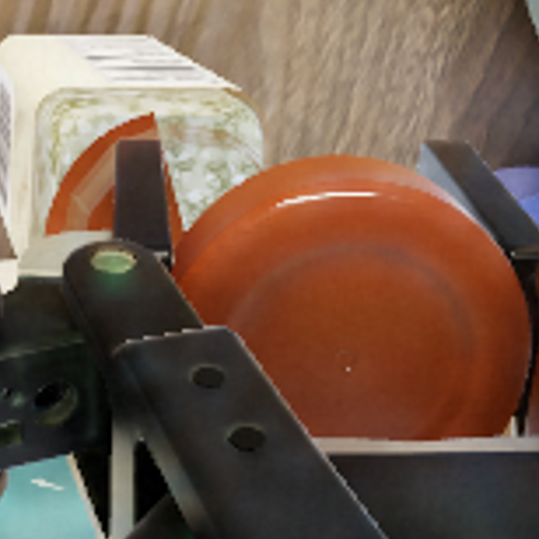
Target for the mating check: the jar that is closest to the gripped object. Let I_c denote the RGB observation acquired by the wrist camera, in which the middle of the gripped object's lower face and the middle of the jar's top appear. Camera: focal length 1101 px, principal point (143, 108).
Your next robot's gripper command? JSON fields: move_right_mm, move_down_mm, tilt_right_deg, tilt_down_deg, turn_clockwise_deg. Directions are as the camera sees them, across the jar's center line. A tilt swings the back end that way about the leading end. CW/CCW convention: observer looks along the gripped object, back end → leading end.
{"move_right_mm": -7.5, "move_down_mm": 3.1, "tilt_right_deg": 12, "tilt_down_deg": -1, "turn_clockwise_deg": 0}
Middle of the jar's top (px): (190, 254)
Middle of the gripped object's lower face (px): (327, 320)
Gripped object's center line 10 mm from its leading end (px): (343, 356)
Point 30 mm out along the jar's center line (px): (254, 329)
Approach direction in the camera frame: [-0.24, -0.21, 0.95]
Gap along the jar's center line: 36.3 mm
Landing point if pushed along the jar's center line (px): (235, 232)
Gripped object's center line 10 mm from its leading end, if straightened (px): (360, 353)
